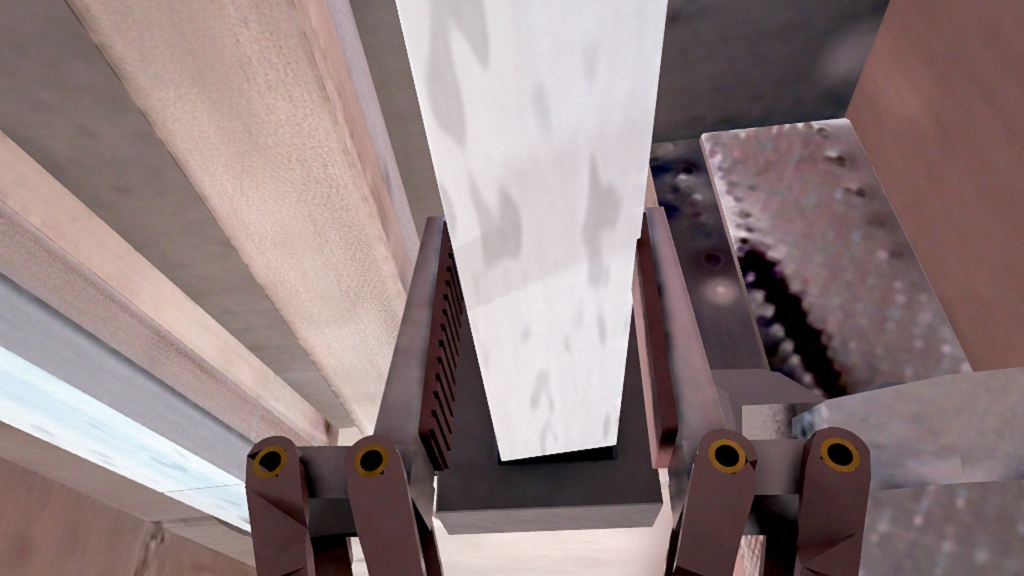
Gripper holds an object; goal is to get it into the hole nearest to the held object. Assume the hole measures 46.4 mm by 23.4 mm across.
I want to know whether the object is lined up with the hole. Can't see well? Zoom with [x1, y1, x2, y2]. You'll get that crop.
[320, 60, 810, 550]
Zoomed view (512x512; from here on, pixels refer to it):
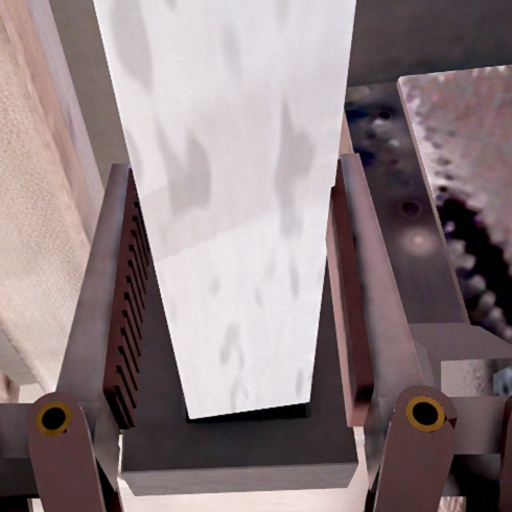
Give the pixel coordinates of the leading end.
[245, 385]
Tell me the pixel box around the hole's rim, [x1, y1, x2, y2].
[181, 356, 312, 423]
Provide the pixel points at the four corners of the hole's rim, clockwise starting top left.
[181, 362], [304, 356], [312, 417], [182, 423]
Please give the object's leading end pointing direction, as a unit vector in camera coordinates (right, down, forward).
[0.08, 0.61, 0.79]
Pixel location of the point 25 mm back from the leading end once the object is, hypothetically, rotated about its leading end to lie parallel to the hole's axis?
[244, 357]
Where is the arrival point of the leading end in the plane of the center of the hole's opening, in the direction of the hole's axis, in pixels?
[245, 389]
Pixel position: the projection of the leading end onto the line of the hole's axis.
[244, 385]
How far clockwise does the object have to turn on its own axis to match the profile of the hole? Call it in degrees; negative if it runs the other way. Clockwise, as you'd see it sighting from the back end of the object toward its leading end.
6
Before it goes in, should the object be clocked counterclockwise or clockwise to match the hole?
clockwise
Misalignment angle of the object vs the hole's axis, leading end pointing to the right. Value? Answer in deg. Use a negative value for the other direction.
1
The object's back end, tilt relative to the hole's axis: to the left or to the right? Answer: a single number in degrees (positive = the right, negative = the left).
-1
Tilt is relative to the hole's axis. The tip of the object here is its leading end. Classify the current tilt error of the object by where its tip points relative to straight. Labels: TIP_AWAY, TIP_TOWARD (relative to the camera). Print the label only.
TIP_TOWARD
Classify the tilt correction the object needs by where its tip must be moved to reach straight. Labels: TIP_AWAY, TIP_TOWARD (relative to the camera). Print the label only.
TIP_AWAY
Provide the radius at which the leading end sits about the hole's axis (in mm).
0.2 mm
